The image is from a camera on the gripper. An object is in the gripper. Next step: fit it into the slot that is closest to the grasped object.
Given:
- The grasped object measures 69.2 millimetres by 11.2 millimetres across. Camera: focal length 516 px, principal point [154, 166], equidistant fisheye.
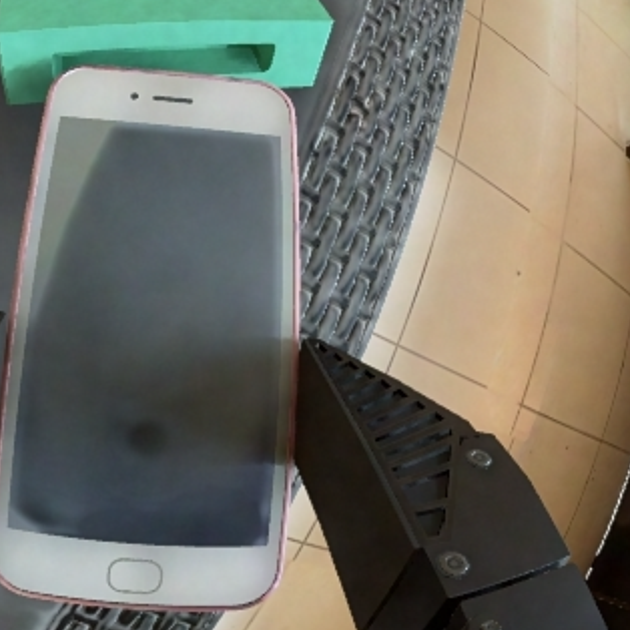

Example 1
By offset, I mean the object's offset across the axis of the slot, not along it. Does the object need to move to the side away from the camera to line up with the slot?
Yes

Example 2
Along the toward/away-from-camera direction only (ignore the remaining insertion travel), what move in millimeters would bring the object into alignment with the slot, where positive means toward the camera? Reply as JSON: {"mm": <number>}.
{"mm": -2.2}

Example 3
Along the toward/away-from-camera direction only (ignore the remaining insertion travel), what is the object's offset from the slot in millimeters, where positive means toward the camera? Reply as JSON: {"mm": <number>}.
{"mm": 2.2}

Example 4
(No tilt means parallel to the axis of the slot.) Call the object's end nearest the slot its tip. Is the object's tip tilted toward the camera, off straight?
Yes.

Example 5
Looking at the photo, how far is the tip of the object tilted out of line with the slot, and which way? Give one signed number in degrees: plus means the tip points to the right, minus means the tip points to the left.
17°

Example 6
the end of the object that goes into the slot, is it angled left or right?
right
